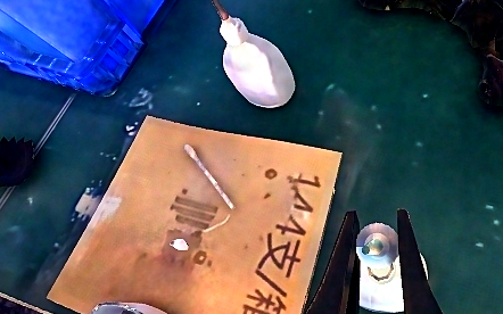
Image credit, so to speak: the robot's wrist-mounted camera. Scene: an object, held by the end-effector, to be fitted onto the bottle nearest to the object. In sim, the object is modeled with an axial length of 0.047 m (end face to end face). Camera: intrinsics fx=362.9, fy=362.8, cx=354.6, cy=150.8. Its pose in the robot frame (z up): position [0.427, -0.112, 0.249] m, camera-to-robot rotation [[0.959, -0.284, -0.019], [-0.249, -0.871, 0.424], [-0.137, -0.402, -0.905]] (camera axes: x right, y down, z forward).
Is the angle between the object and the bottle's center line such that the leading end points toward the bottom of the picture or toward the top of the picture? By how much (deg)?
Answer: up, 10.9 degrees

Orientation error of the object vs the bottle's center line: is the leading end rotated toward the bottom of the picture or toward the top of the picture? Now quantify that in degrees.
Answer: up, 10.9 degrees

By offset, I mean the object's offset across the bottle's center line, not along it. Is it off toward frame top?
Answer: Yes

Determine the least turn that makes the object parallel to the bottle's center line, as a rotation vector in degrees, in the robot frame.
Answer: [-10, 3, 0]
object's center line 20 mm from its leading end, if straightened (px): (375, 234)
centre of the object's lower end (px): (379, 245)

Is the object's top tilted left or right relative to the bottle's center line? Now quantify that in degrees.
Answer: left, 0.6 degrees

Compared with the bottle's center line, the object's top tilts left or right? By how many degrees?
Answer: left, 0.6 degrees
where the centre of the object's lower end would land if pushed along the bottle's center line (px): (384, 256)

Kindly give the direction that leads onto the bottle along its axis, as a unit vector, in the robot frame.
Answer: [0.00, 0.00, -1.00]

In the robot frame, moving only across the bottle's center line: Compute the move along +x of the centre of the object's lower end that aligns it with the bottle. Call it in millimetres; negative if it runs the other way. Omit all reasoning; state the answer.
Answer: -3.4
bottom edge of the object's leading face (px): (380, 267)
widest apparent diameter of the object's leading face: 44 px
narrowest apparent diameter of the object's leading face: 42 px
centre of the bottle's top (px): (380, 266)

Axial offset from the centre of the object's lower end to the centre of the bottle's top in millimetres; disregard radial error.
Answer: Hard to tell from nearly end-on: about 28 to 47 mm. A look from the side would help.

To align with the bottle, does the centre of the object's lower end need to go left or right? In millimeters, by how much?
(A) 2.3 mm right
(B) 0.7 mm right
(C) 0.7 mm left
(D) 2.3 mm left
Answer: D

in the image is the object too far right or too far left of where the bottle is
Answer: too far right
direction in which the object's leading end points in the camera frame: [0.14, 0.22, 0.96]
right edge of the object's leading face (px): (400, 244)
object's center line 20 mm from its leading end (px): (374, 246)
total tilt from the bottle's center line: 10.9 degrees
